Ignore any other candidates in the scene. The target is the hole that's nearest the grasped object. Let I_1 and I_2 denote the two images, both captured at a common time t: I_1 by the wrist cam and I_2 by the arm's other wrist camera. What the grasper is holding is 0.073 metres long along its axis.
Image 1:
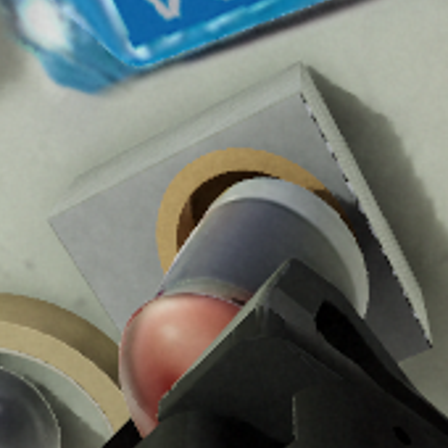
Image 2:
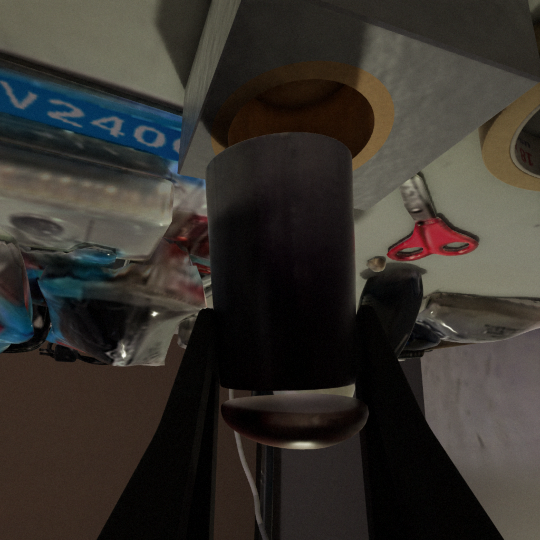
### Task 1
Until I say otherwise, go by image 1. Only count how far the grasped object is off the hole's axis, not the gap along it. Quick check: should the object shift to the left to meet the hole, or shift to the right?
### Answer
It should shift to the left.

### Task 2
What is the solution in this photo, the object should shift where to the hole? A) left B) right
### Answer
A

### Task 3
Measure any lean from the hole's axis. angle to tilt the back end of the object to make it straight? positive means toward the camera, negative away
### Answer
-3°

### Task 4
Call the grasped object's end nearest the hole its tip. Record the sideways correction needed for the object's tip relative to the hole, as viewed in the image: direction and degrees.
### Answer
Left, 9°

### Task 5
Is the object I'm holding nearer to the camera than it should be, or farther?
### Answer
It's nearer than it should be.

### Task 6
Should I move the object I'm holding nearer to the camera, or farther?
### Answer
I should move it farther.

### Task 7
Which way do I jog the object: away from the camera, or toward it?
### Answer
away
